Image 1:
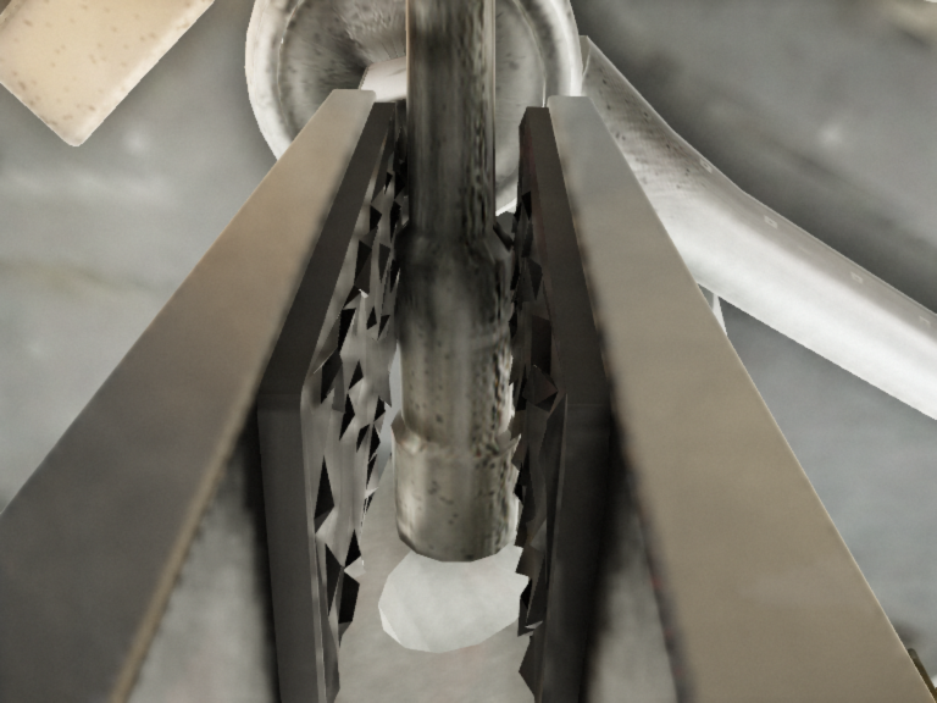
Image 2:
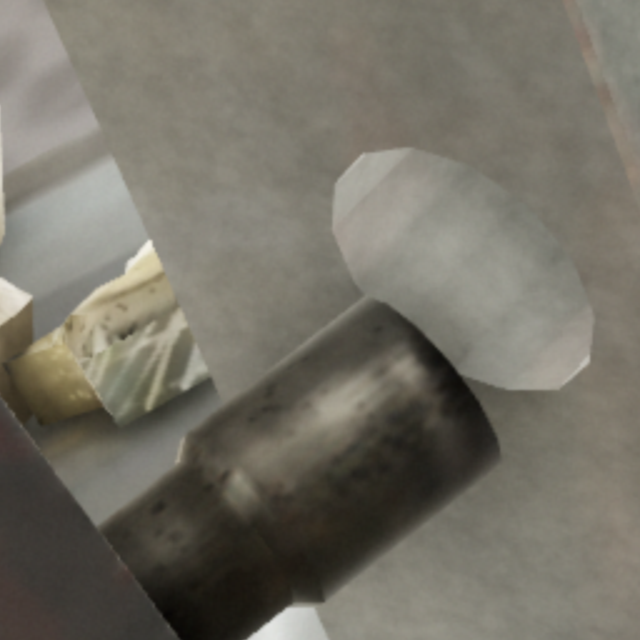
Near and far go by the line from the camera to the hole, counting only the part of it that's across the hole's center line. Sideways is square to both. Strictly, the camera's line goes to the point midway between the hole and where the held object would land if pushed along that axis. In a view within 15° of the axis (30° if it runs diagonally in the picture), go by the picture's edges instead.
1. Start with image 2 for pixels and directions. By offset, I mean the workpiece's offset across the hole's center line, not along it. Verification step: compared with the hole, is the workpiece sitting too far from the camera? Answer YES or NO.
YES

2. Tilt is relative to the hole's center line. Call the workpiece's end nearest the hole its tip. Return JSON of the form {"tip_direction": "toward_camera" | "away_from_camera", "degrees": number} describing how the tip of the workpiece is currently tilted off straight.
{"tip_direction": "toward_camera", "degrees": 17.3}

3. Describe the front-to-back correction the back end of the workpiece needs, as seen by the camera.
Leaning toward the camera

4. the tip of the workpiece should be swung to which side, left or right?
left

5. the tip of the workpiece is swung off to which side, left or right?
right

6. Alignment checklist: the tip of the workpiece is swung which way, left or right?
right

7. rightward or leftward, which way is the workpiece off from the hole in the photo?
rightward

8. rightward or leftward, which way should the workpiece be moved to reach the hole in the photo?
leftward

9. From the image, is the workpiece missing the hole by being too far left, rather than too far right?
No
